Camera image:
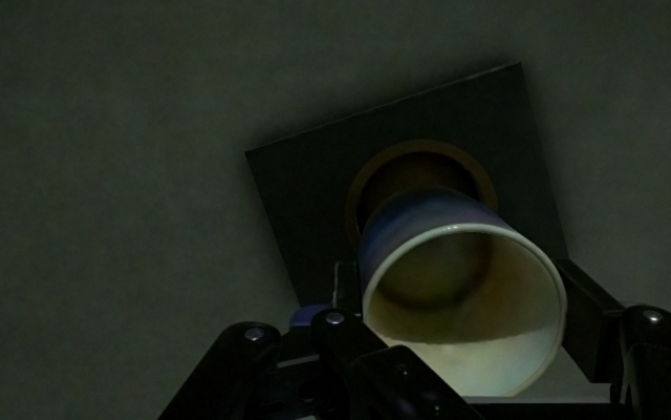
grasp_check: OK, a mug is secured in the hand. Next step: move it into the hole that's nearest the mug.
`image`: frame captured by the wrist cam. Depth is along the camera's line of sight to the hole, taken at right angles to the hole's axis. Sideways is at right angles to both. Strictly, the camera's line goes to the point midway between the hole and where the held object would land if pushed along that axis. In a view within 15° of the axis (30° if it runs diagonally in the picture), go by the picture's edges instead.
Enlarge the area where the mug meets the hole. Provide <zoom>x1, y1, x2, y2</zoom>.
<zoom>210, 50, 540, 380</zoom>
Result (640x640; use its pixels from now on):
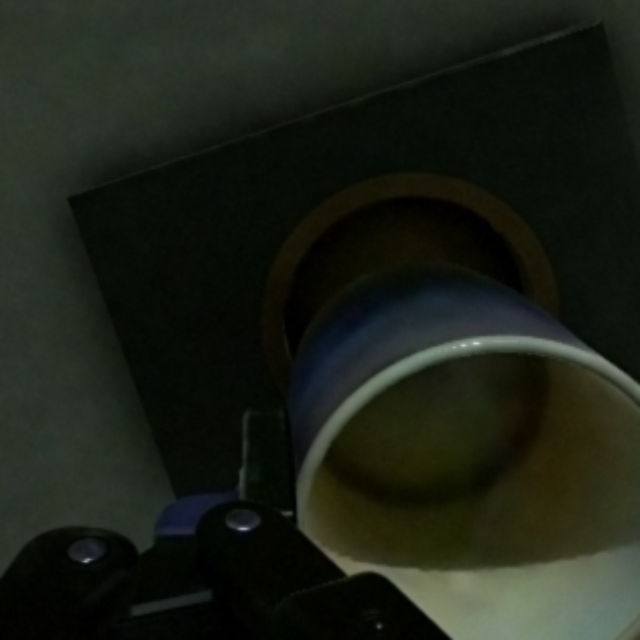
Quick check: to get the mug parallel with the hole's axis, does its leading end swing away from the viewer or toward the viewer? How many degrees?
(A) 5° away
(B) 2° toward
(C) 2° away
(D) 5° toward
A
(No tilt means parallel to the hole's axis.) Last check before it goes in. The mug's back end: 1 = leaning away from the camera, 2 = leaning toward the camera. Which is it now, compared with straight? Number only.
1
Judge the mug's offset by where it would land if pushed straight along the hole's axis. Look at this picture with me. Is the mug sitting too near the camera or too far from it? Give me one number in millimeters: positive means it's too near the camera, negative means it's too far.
-4.8 mm
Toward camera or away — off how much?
4.8 mm away from the camera.
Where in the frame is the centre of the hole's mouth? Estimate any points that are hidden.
[409, 322]
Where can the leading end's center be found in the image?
[415, 379]
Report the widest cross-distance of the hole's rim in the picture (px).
254 px
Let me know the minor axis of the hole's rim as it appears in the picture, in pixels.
243 px
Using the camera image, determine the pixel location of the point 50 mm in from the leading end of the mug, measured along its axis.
[467, 483]
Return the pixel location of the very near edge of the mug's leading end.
[358, 275]
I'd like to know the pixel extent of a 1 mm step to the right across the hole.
4.1
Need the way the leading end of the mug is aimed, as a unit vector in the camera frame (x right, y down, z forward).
[0.00, -0.28, 0.96]
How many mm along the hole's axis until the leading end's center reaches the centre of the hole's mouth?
Can't tell exactly when looking along the axis: probably 13 to 38 mm. A look from the side would help.
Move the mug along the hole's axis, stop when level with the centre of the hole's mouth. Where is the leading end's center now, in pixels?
[400, 348]
